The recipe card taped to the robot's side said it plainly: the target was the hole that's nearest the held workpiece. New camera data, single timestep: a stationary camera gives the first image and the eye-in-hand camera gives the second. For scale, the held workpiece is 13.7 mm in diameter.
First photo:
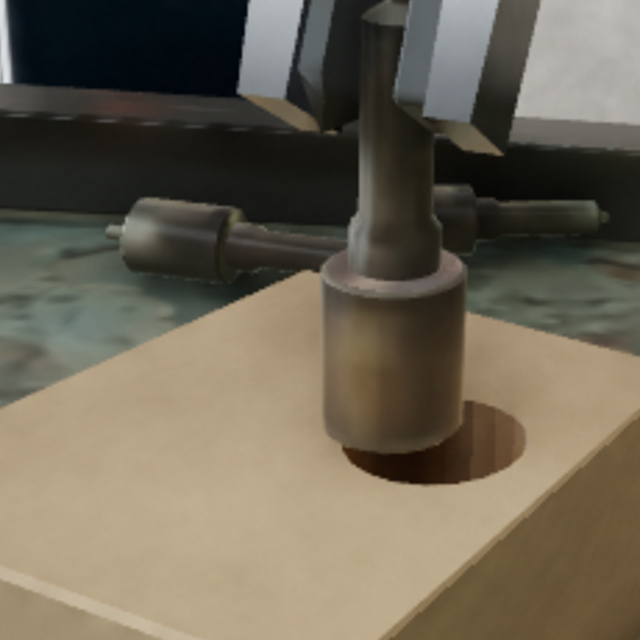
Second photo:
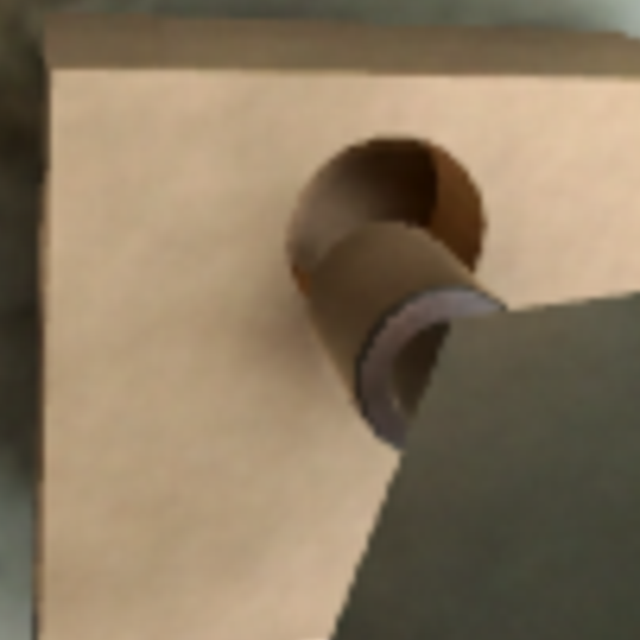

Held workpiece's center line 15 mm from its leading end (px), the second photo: [434, 362]
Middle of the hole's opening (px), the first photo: [436, 439]
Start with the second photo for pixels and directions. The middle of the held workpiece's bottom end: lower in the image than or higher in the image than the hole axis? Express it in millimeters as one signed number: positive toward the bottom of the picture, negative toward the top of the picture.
+5.4
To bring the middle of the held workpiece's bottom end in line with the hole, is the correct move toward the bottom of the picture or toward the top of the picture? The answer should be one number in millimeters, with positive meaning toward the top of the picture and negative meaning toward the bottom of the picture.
+5.4
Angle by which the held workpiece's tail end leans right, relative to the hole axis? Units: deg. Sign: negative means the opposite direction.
+1
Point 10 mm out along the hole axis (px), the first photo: [438, 349]
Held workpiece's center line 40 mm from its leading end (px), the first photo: [398, 38]
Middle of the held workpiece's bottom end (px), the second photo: [381, 296]
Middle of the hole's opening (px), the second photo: [388, 236]
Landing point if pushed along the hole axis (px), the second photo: [381, 295]
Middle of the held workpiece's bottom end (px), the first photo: [393, 421]
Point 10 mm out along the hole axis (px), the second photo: [421, 273]
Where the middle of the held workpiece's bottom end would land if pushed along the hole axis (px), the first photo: [393, 424]
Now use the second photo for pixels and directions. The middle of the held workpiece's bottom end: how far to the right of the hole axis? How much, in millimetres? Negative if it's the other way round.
-0.7
